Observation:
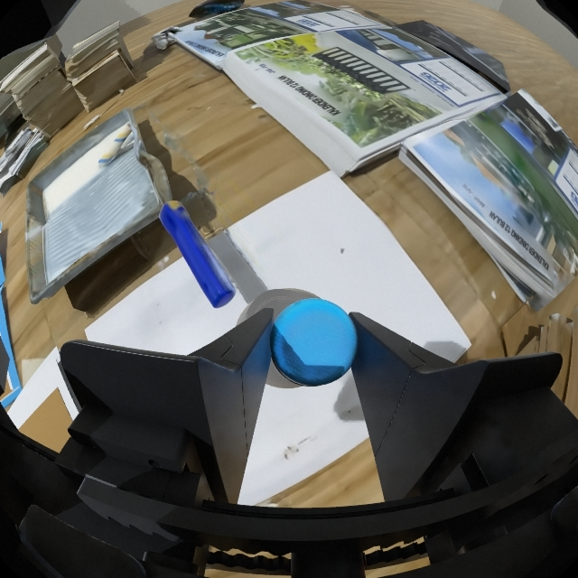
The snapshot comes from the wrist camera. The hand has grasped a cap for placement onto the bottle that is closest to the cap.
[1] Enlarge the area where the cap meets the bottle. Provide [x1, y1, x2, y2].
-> [220, 270, 440, 490]
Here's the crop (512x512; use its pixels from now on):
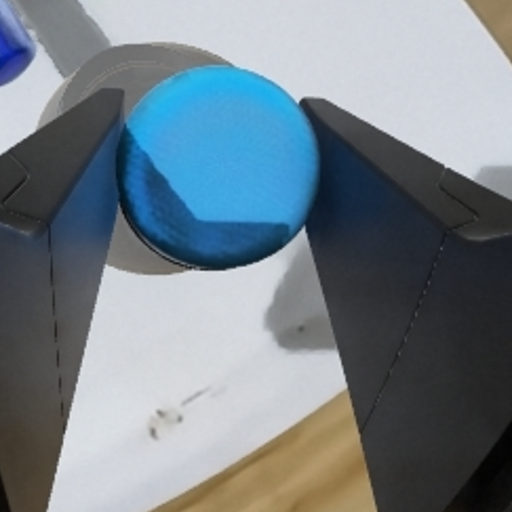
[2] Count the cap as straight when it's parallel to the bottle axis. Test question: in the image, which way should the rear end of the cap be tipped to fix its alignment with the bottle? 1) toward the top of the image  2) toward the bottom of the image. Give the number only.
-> 2
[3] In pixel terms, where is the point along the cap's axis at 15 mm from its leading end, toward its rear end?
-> (222, 164)
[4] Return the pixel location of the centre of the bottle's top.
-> (134, 112)
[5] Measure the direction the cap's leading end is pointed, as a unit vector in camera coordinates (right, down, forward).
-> [-0.05, 0.34, 0.94]
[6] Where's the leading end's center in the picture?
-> (209, 178)
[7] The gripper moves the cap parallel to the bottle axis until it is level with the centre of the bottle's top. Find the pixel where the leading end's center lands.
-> (208, 179)
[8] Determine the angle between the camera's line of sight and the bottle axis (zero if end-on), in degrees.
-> 11°
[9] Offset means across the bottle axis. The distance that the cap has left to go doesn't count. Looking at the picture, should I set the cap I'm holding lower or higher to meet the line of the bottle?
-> higher
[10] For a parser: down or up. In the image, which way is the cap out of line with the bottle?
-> down
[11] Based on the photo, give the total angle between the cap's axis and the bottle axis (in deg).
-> 6°
